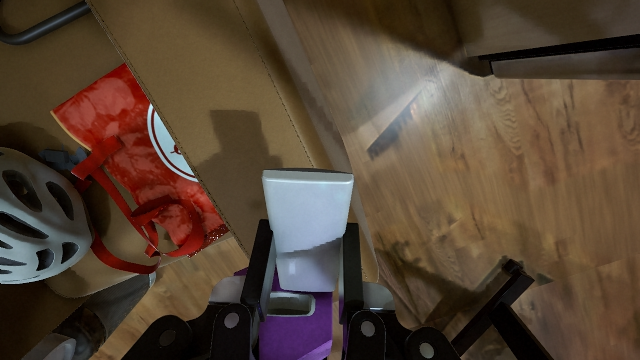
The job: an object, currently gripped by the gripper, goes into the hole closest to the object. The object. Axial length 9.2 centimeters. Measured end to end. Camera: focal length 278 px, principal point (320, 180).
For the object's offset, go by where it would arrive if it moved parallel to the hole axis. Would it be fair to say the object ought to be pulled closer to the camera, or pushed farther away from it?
pulled
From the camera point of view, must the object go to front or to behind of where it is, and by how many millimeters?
To front, 5 mm
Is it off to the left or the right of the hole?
right
